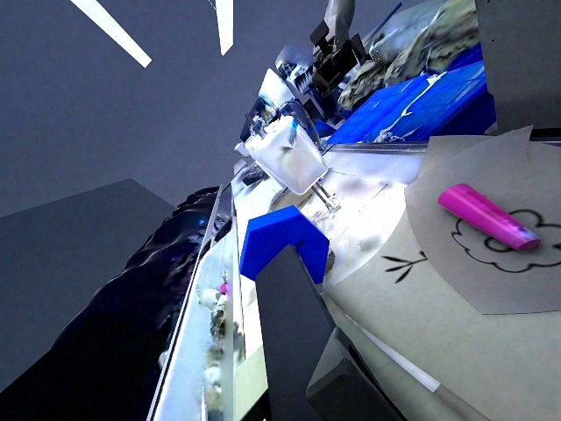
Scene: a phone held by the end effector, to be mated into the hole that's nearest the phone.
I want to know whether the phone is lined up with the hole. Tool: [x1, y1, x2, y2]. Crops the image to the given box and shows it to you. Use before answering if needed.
[140, 151, 410, 421]
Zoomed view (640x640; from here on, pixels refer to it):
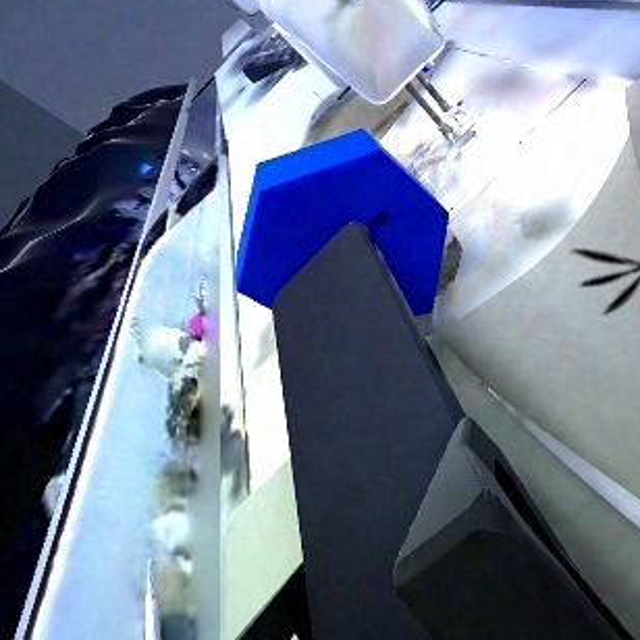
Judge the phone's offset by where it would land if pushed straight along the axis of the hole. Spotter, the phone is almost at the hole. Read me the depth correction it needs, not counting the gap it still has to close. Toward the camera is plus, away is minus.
-19 mm
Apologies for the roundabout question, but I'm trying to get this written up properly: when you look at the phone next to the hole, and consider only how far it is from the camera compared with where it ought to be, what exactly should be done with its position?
Move it farther from the camera
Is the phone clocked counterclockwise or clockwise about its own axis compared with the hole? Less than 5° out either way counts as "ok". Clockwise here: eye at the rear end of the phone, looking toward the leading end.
ok
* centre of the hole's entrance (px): [346, 251]
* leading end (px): [315, 260]
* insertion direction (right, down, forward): [-0.22, -0.38, 0.90]
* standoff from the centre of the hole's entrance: 19 mm
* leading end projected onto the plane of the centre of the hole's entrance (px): [310, 240]
